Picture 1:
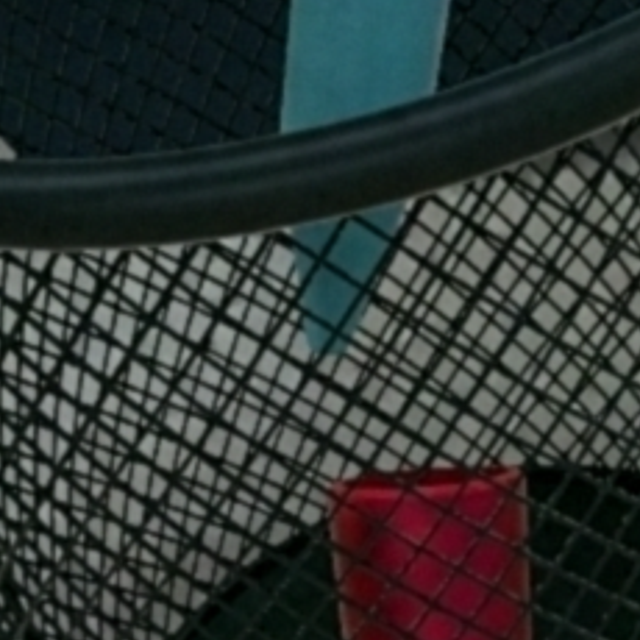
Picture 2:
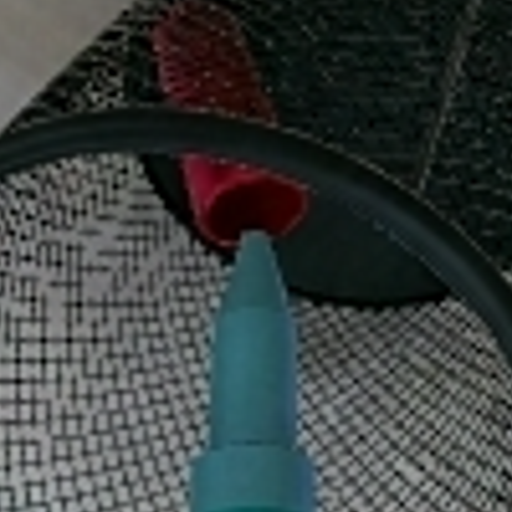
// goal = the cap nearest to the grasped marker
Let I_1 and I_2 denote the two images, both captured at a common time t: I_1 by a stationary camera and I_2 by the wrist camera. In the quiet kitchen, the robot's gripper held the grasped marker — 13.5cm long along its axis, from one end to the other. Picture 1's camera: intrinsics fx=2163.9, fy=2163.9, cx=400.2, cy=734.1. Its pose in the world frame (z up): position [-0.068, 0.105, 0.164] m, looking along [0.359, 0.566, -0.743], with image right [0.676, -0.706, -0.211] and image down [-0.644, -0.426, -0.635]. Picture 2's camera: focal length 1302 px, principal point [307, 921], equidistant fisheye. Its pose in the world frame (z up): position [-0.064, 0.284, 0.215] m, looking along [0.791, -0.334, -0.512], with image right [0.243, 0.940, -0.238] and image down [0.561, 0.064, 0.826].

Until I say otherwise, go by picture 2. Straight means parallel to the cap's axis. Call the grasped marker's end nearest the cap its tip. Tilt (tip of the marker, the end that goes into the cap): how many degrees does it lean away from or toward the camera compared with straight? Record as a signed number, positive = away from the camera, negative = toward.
-4.7°
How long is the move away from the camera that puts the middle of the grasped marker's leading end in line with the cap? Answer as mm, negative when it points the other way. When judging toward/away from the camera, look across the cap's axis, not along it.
+9.0
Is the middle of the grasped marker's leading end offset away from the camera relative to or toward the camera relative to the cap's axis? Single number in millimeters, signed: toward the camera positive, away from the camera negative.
+9.0
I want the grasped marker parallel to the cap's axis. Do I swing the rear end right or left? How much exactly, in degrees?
Right, 14.9°
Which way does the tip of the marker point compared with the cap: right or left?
Right
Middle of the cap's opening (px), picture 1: [424, 477]
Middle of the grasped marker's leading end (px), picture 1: [326, 352]
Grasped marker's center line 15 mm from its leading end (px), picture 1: [350, 159]
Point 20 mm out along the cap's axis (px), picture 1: [405, 229]
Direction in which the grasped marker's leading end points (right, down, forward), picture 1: [-0.13, 0.91, 0.38]
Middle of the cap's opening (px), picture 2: [253, 212]
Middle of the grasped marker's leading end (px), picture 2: [255, 234]
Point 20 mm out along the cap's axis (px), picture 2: [286, 315]
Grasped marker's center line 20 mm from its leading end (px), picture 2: [254, 360]
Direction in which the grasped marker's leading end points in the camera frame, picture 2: [-0.01, -1.00, 0.03]
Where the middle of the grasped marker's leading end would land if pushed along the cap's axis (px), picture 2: [237, 177]
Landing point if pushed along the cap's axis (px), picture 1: [339, 492]
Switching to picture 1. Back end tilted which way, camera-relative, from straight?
Toward the camera.
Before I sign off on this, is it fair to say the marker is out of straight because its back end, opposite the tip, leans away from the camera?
No
